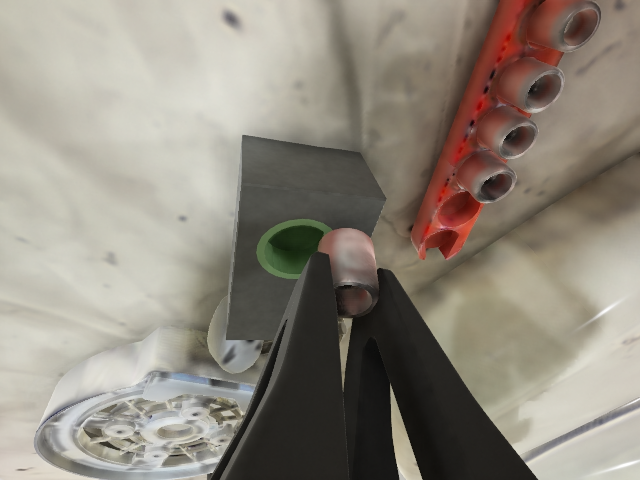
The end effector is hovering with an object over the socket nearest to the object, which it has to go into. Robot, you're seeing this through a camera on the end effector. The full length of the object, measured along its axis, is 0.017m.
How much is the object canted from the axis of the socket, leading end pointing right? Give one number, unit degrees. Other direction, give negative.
10
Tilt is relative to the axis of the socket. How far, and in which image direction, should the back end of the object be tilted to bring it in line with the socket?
10° to the right
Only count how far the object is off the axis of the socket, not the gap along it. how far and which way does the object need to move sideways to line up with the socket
12.0 mm left
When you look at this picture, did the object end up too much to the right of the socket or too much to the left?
right
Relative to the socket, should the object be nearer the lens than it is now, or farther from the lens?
Farther
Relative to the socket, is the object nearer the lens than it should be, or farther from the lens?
Nearer
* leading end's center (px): (345, 249)
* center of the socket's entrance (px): (298, 251)
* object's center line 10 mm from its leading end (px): (347, 278)
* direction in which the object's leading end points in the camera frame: [0.01, -0.65, 0.76]
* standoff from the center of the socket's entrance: 6.7 mm
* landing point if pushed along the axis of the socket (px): (339, 232)
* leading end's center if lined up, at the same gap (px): (301, 268)
